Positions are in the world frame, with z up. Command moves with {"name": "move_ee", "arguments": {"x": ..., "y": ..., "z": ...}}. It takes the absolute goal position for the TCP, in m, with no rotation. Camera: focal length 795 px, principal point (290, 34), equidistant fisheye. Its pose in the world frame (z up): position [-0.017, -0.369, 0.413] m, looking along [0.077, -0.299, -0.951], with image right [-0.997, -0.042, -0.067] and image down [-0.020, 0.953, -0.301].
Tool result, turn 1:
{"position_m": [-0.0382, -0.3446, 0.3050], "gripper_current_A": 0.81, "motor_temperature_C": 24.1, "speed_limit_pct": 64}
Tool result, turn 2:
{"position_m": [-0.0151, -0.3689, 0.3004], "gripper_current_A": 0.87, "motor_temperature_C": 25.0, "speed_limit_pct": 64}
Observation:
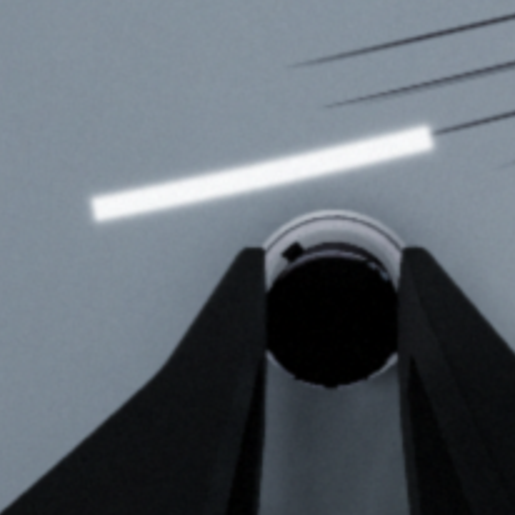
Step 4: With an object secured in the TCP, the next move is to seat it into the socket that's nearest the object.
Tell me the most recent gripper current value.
0.87 A
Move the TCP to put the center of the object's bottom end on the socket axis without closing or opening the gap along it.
{"name": "move_ee", "arguments": {"x": -0.0151, "y": -0.3713, "z": 0.3004}}
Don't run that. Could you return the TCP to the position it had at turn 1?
{"name": "move_ee", "arguments": {"x": -0.0382, "y": -0.3446, "z": 0.3050}}
